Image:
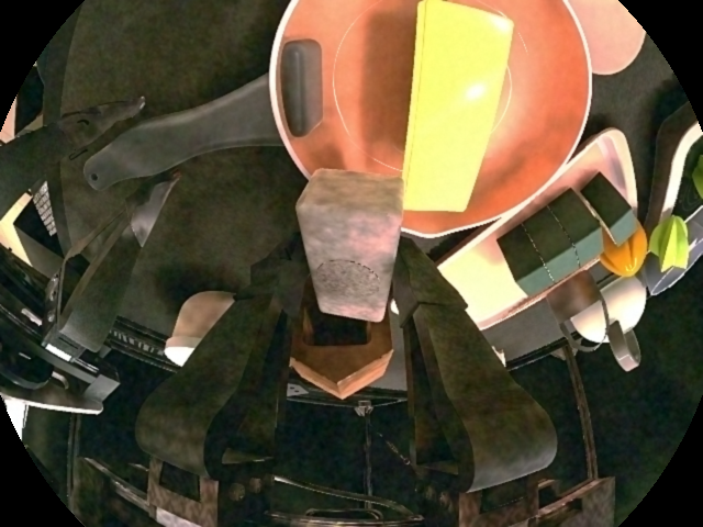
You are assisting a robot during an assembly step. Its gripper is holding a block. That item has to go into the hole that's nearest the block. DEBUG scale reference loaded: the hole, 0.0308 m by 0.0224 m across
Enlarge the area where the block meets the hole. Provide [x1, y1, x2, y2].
[240, 120, 490, 370]
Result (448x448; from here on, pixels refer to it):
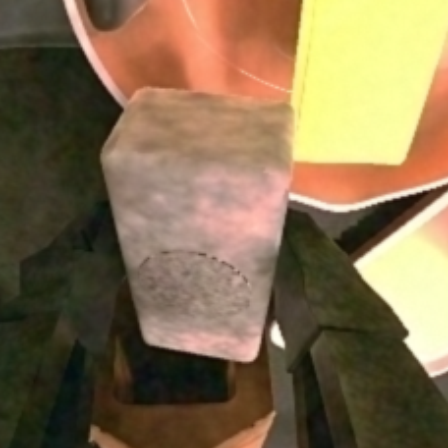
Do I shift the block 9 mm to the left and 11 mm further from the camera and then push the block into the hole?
Not yet. That move goes the wrong way. Twist the block 13.4 deg anticlockwise, as seen from its rear end. Shift the block 9 mm to the left and 11 mm nearer to the camera. Then slide it straight in.
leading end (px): (205, 322)
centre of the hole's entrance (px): (174, 363)
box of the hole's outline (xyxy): [112, 323, 237, 404]
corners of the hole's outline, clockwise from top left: (117, 326), (231, 323), (237, 402), (112, 404)
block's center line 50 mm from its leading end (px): (204, 183)
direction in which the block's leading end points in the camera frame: [0.01, 0.61, 0.79]
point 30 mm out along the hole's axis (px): (164, 300)
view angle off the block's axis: 29.7 deg
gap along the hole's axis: 1 mm
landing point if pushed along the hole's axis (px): (205, 324)
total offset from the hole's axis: 14 mm
